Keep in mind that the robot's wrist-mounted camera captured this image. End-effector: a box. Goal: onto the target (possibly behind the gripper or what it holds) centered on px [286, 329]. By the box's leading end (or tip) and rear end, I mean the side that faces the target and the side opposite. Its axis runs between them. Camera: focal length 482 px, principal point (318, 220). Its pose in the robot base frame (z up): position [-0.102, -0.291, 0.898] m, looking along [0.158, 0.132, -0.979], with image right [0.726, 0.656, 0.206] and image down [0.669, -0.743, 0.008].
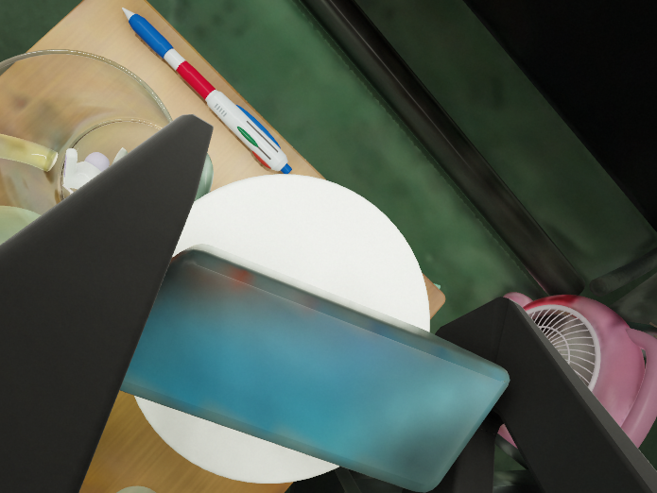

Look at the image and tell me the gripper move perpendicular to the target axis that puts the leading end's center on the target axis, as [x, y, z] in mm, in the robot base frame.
[9.2, -2.3, 0.0]
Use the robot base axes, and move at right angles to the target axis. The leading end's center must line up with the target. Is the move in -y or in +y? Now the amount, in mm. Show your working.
Move right ≈ 5.3 mm, along [0.74, 0.67, 0.00]
Move down in the image ≈ 7.9 mm, along [0.67, -0.74, 0.00]
y: 5.3 × 0.67 + 7.9 × -0.74 = -2.3 mm
Final answer: -y, 2.3 mm
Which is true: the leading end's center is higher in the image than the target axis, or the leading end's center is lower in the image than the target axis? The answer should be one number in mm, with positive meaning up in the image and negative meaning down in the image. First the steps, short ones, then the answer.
Leading end at (281, 327), target at (286, 329)
Gap along the axis ≈ 31.7 mm
Pushed straight on, it lands at (262, 295)
Its miss has a component of 34.9 px up in the image
Scale that way ≈ 4.44 px/mm
Offset = 34.9 / 4.44 = 7.9 mm
Final answer: 7.9
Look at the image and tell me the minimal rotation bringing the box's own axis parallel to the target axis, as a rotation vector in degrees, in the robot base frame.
[1, 1, 0]
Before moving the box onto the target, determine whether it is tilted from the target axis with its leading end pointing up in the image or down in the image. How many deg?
down, 2 deg
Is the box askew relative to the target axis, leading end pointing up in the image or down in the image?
down
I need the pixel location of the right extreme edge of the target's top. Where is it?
(432, 322)
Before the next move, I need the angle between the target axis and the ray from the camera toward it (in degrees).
15 deg
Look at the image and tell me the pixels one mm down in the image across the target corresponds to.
4.4
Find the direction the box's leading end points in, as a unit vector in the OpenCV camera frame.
[-0.20, 0.02, 0.98]
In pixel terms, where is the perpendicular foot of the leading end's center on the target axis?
(314, 374)
